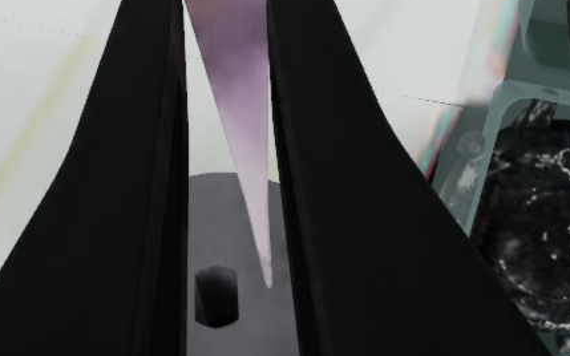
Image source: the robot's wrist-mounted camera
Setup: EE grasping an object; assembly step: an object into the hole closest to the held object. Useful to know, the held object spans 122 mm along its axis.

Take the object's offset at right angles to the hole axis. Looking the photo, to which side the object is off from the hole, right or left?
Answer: Right
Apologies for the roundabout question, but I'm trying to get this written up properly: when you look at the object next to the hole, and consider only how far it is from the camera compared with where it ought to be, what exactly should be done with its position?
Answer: Move it closer to the camera
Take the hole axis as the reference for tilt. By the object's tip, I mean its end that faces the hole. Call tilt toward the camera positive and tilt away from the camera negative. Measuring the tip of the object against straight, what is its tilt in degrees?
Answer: +4°
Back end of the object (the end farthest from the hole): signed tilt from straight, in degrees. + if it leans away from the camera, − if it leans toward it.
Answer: 4°
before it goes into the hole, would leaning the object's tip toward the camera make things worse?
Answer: yes
